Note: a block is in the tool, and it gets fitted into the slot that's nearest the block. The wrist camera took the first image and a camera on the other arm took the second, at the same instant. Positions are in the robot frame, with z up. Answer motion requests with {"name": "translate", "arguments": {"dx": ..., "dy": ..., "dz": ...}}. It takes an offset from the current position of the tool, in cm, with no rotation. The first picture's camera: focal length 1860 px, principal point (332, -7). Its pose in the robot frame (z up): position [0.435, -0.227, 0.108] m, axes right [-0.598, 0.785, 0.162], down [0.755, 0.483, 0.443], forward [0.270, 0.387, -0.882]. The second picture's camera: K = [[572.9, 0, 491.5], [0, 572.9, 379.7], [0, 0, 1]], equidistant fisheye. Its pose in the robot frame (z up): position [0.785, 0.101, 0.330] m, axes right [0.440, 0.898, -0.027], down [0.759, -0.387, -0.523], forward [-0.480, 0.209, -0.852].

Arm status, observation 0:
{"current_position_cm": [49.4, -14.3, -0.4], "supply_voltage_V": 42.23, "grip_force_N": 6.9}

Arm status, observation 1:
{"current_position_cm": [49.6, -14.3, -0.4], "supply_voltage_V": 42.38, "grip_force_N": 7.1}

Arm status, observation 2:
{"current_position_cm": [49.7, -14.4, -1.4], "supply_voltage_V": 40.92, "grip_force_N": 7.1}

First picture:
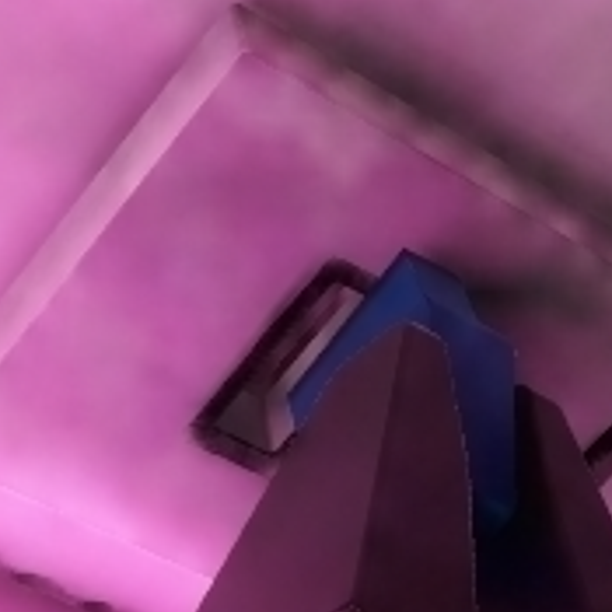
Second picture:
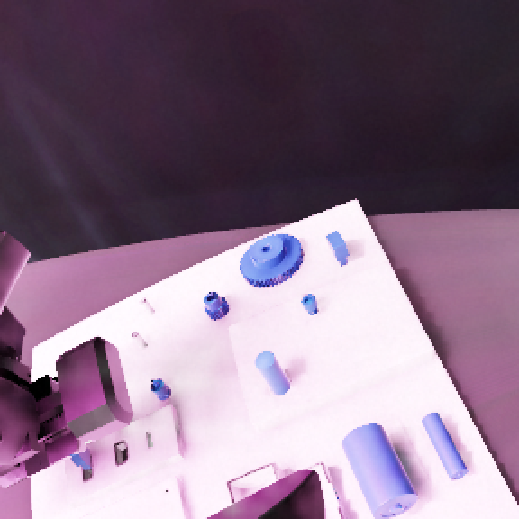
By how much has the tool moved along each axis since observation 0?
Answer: [0.3, -0.1, -1.0]
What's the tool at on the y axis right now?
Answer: -14.4
